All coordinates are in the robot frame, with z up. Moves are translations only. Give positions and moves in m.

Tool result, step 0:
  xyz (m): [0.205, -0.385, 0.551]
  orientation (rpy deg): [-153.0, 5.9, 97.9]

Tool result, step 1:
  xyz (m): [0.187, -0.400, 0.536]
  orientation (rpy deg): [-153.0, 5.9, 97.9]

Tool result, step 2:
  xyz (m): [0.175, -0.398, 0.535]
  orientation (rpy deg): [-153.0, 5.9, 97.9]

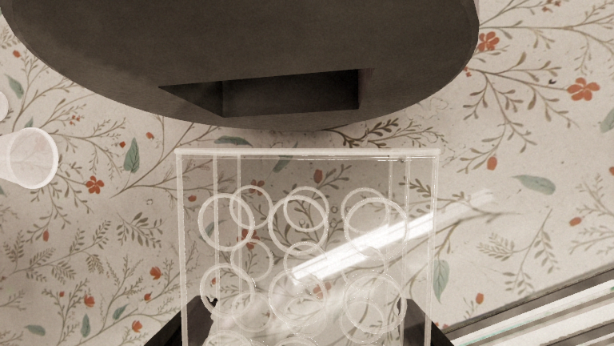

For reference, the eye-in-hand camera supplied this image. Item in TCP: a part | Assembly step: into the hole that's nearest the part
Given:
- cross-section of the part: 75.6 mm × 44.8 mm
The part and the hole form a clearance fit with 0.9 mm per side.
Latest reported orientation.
[-153.0, 5.9, 97.9]

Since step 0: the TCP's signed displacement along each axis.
[-0.030, -0.013, -0.016]

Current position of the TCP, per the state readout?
[0.175, -0.398, 0.535]
